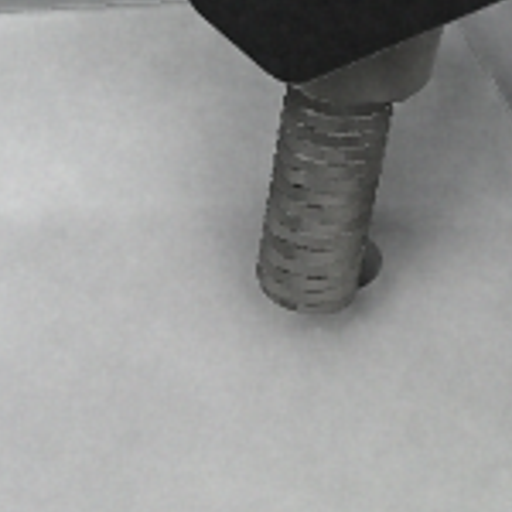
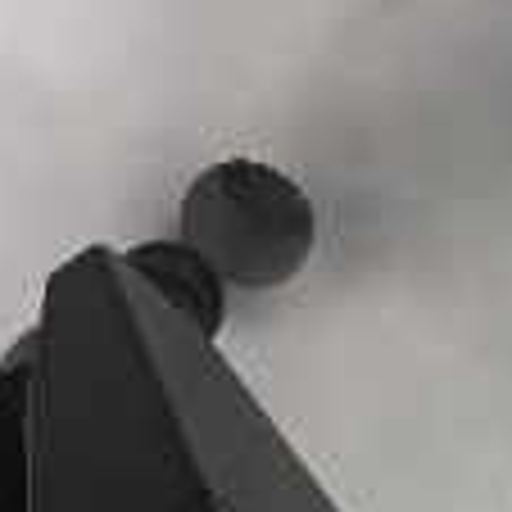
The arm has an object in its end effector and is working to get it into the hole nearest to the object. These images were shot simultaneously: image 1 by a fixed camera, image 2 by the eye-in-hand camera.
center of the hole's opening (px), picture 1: [327, 254]
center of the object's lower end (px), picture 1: [305, 284]
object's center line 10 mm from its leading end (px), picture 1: [324, 179]
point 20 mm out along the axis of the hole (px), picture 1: [360, 56]
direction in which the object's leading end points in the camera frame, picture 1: [-0.08, 0.81, 0.58]
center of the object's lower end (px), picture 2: [166, 296]
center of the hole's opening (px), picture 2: [246, 224]
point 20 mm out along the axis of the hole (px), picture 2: [159, 352]
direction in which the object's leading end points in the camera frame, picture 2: [0.27, -0.26, 0.93]
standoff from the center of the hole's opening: 0.22 cm
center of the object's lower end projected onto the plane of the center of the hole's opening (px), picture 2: [175, 283]
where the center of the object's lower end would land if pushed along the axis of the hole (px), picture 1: [302, 304]

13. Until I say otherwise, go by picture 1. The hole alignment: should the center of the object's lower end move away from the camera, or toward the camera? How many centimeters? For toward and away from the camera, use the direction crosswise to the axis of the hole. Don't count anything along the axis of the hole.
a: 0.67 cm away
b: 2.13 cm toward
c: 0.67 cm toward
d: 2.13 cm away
a

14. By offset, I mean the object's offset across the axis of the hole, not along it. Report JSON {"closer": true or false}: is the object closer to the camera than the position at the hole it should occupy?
{"closer": true}

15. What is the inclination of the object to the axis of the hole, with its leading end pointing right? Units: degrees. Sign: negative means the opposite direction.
-1

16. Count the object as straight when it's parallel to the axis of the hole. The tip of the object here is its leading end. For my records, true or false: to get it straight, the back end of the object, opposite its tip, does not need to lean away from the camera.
True

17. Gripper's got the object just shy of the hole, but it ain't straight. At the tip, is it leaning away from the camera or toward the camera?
Toward

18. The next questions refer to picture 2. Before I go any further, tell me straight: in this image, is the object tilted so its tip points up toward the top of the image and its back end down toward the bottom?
No

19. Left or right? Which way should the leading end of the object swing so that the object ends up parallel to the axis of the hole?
right

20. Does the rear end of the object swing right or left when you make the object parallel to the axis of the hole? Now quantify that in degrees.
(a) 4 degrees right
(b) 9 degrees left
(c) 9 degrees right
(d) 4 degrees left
d
